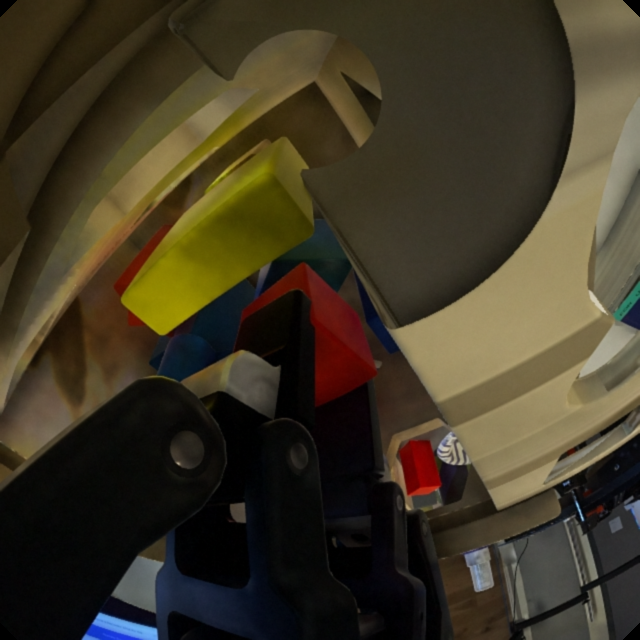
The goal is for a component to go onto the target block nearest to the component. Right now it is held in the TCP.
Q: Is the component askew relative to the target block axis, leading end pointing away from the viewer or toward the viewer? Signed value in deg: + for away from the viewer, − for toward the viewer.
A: 0

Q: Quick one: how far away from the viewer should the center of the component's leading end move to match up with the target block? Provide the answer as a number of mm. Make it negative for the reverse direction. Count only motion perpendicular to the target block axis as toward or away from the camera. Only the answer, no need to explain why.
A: 0.3

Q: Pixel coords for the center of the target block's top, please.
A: [299, 291]

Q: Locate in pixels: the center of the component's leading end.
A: [299, 311]

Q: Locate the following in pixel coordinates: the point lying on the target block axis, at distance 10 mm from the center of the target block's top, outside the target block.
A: [299, 307]

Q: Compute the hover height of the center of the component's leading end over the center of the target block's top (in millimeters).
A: 12.9 mm

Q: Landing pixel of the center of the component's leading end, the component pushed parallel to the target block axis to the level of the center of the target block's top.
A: [299, 290]

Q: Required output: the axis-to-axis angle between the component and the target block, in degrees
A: 1°

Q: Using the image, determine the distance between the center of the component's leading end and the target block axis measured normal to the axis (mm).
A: 0.3 mm
